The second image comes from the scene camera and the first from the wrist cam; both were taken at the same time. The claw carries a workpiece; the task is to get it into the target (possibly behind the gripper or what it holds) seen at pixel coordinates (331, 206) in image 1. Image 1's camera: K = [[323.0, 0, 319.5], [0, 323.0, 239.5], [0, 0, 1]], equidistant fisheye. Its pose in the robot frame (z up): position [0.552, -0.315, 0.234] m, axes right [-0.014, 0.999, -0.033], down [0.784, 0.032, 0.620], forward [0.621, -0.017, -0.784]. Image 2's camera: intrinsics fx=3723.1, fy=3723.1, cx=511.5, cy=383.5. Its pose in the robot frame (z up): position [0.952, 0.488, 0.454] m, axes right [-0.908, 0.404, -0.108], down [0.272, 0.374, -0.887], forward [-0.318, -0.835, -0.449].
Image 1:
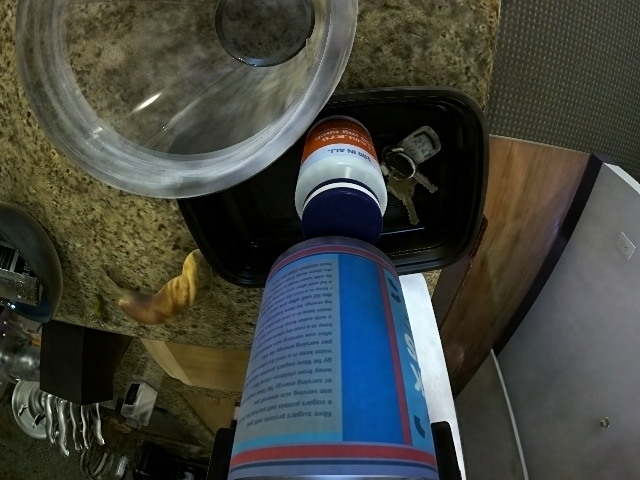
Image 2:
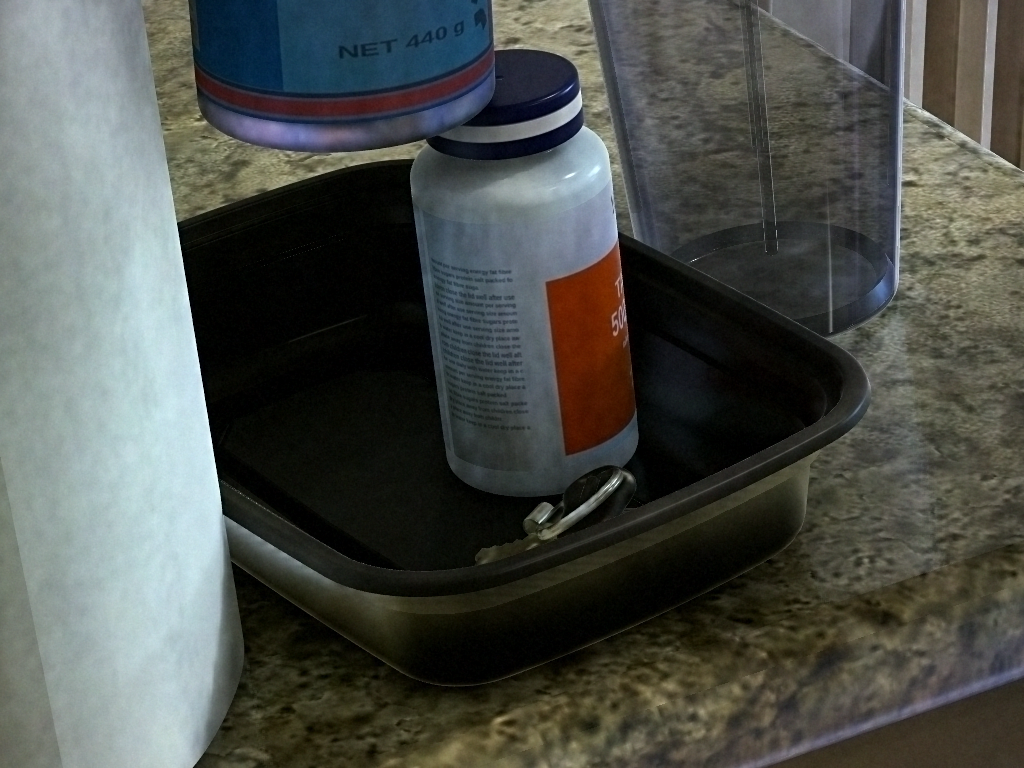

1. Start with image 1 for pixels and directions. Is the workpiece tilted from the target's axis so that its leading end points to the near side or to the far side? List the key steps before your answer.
If it were straight, the workpiece would be seen about 47° from end-on
It's seen about 43° from end-on
Its rear end leans 47 - 43 = 4° to the near side, so its leading end points to the far side
So: far side
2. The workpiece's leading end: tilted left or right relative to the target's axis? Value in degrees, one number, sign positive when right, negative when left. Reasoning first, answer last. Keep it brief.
Leading end at [333, 289]
50 mm back along its center line: [333, 366]
If it were straight, that would be at [332, 370]
The difference has a component of 1.1 px right
At about 2.27 px/mm, that's 1.1 / 2.27 = 0.5 mm
Its rear end leans asin(0.5 / 50) = 1° that way, so its leading end points left
So: -1
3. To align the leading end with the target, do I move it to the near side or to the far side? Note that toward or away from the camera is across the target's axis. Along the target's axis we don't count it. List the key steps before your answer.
Image 1: leading end at [333, 289], target at [331, 206]
Image 2: leading end at [347, 99], target at [412, 345]
Let g be the gap along the axis, d the offset away from image 1's camera, and s the offset to the right in image 1
s ≈ 1.2 mm
In image 1 it looks 45.0 mm out along the axis: 0.53 g + 0.85 d = 45.0
In image 2 it looks 61.4 mm out along the axis: 0.9 g - 0.16 d - 0.41 s = 61.4
Solving: g = 70.4 mm, d = 9.1 mm
So: near side
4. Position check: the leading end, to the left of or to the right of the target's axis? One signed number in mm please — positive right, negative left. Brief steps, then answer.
Leading end at [333, 289], target at [331, 206]
Gap along the axis ≈ 70.4 mm
Pushed straight in, it lands at [333, 216]
Its miss has a component of 1.7 px right
Scale that way ≈ 1.42 px/mm
Offset = 1.7 / 1.42 = 1.2 mm
So: 1.2
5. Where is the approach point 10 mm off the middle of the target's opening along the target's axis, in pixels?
[331, 213]
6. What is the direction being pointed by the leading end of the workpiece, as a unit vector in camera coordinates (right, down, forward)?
[0.02, -0.57, 0.82]
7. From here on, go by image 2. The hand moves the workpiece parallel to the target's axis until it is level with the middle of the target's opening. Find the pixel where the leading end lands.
[383, 356]
